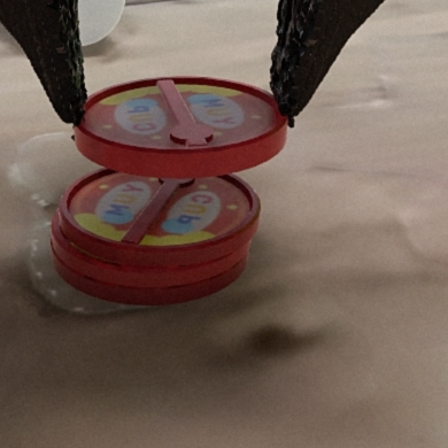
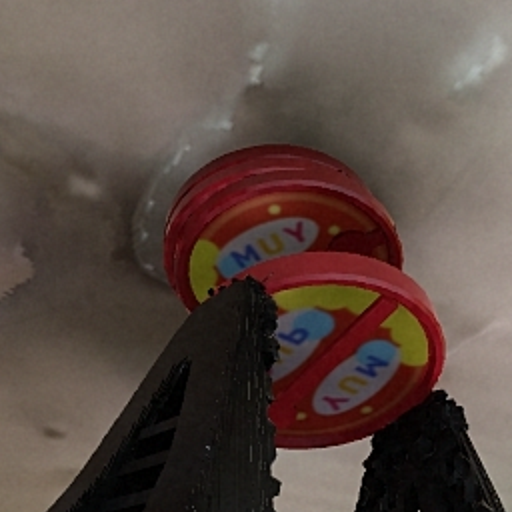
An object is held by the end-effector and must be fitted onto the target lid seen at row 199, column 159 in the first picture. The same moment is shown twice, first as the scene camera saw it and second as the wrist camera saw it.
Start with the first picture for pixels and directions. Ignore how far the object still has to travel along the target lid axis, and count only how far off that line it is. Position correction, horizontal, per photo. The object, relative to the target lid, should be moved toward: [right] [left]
Left

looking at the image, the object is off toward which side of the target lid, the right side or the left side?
the right side

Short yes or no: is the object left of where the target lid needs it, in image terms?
No
